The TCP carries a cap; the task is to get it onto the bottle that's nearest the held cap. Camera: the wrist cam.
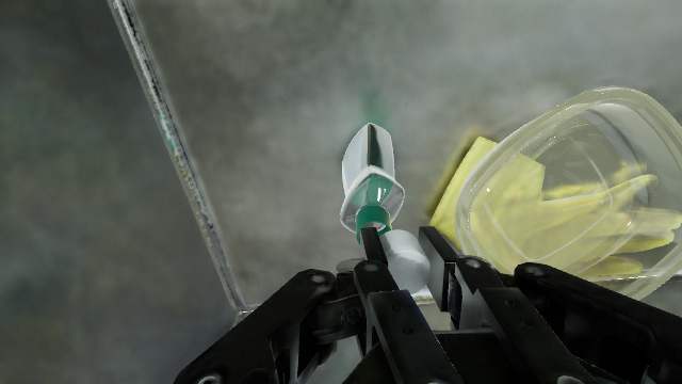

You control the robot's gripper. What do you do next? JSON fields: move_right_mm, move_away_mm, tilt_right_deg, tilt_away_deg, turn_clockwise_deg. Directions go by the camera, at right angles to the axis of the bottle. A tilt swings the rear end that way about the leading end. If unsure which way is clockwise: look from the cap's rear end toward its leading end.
{"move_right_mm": -9.5, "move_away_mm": 11.8, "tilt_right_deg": -7, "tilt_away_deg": 8, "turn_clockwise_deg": 0}
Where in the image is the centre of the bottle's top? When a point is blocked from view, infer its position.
(374, 236)
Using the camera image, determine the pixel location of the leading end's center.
(395, 251)
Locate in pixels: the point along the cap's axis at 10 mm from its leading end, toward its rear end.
(400, 263)
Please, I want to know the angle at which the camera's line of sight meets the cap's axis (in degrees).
32.2
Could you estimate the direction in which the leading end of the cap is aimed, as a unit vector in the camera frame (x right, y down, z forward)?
[-0.07, -0.35, 0.94]
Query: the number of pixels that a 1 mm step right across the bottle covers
1.8
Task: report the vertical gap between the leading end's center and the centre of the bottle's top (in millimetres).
30.1
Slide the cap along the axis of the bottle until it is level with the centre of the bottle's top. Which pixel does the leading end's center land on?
(389, 216)
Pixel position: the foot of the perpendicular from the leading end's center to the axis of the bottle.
(378, 273)
